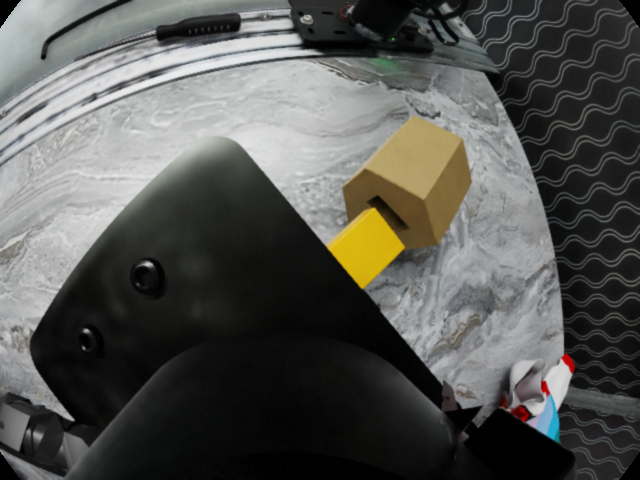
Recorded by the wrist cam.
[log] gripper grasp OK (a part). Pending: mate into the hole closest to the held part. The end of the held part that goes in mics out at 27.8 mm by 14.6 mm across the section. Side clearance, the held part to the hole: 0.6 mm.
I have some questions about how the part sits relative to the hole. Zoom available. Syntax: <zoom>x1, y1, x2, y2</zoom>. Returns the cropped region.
<zoom>320, 150, 480, 310</zoom>
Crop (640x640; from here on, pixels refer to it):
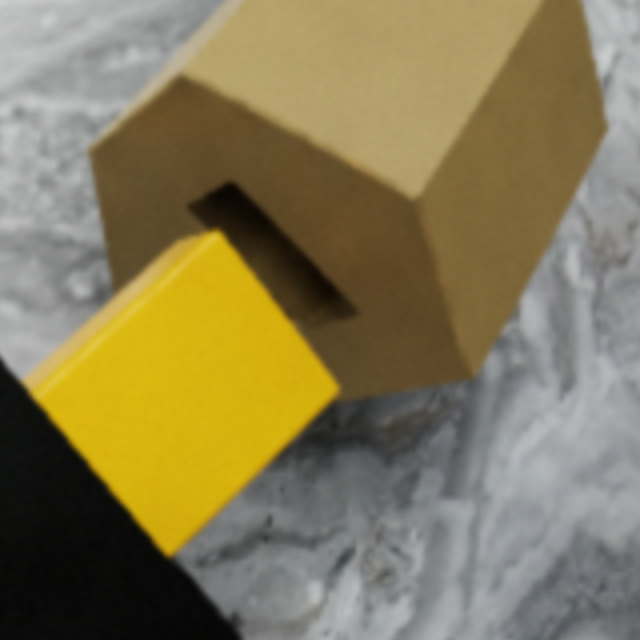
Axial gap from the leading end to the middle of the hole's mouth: 17.1 mm

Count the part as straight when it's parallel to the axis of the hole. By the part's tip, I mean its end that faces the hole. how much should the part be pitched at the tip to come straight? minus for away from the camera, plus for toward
-7°

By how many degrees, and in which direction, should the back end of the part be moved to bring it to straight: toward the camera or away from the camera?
7°, toward the camera

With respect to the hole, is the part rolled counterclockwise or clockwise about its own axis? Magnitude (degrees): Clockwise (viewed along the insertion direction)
Clockwise, 1°
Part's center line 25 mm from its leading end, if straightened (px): (154, 453)
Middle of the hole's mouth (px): (272, 259)
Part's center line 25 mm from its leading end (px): (128, 437)
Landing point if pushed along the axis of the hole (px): (323, 226)
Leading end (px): (260, 312)

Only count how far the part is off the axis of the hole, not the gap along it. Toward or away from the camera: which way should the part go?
Away from the camera

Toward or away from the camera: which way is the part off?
Toward the camera

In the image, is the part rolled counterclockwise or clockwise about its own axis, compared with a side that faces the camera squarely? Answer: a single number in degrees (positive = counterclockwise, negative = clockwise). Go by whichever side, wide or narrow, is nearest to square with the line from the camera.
-15

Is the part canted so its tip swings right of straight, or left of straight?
Right
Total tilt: 11°
